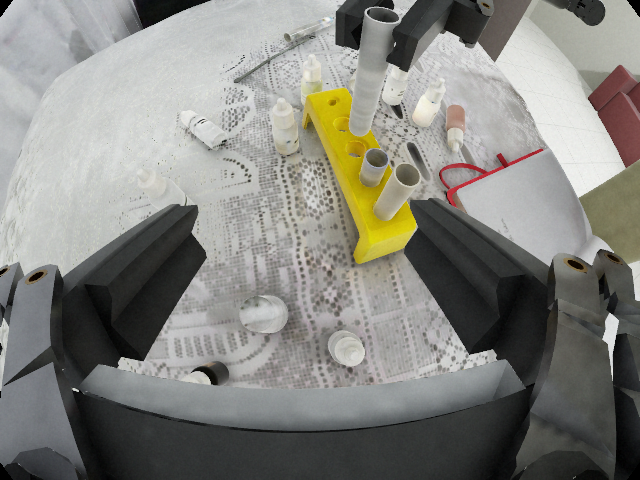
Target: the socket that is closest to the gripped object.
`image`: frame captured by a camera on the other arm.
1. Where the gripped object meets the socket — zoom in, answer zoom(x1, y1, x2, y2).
zoom(280, 70, 390, 180)
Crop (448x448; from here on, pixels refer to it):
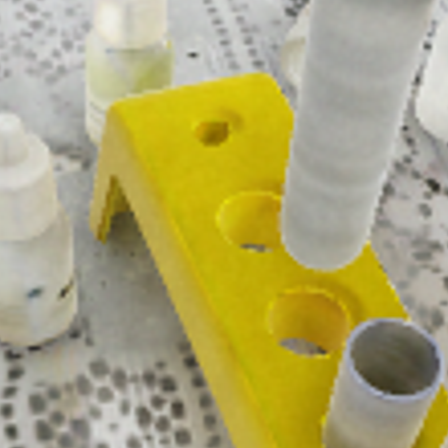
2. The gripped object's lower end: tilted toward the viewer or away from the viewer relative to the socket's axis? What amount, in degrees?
away, 4°
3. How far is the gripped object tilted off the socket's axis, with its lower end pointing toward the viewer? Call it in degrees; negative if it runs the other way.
-4
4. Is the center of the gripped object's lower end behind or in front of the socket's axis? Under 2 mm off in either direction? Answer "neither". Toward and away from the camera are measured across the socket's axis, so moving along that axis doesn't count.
behind
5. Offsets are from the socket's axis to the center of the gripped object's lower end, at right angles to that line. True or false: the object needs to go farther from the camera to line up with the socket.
False
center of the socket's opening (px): [309, 321]
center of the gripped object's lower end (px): [320, 245]
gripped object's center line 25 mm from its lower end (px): [339, 158]
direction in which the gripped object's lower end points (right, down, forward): [0.00, 0.21, 0.98]
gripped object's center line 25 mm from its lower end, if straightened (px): [341, 151]
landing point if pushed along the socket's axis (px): [305, 308]
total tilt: 4°
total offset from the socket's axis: 3.3 mm
